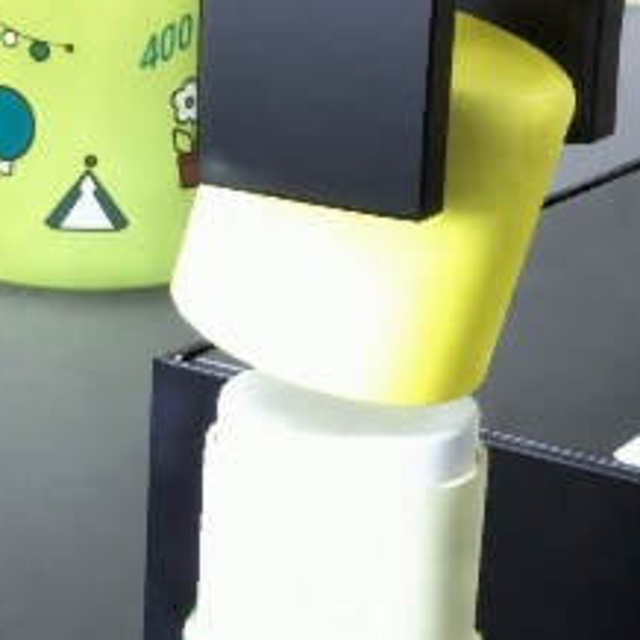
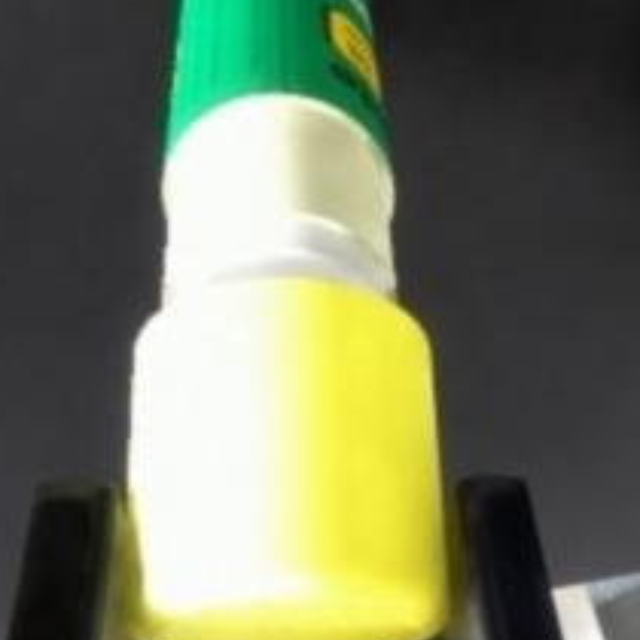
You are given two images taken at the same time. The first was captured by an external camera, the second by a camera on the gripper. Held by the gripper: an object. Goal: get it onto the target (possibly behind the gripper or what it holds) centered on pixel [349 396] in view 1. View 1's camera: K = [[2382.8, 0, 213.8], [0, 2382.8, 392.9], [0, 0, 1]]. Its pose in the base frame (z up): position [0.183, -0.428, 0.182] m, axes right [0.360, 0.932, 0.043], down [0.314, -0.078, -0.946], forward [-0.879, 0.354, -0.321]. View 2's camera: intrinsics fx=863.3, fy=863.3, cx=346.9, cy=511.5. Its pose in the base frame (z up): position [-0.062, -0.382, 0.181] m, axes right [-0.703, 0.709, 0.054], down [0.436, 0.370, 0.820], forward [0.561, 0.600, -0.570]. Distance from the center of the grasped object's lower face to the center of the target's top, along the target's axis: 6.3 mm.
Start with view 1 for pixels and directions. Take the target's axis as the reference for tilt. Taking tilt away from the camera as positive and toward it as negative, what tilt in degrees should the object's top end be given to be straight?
+6°
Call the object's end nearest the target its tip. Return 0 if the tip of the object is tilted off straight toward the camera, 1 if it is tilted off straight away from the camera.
1
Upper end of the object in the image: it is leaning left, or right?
right
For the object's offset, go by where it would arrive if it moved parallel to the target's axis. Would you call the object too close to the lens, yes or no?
No
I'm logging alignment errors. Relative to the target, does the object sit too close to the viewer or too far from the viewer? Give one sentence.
It sits too far from the viewer.
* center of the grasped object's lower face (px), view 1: (328, 327)
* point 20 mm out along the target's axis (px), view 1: (363, 191)
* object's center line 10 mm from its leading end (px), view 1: (358, 231)
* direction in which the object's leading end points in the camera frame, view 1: [-0.25, 0.87, 0.41]
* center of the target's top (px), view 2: (281, 341)
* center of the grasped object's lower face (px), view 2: (284, 364)
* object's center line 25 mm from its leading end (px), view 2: (287, 593)
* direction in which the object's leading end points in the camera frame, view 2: [-0.04, -0.93, 0.36]
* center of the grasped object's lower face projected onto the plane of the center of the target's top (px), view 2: (283, 323)
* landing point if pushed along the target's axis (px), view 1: (324, 390)
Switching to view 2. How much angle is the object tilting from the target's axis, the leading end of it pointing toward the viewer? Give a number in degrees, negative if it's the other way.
+14
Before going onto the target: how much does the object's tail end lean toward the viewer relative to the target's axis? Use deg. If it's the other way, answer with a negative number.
-14
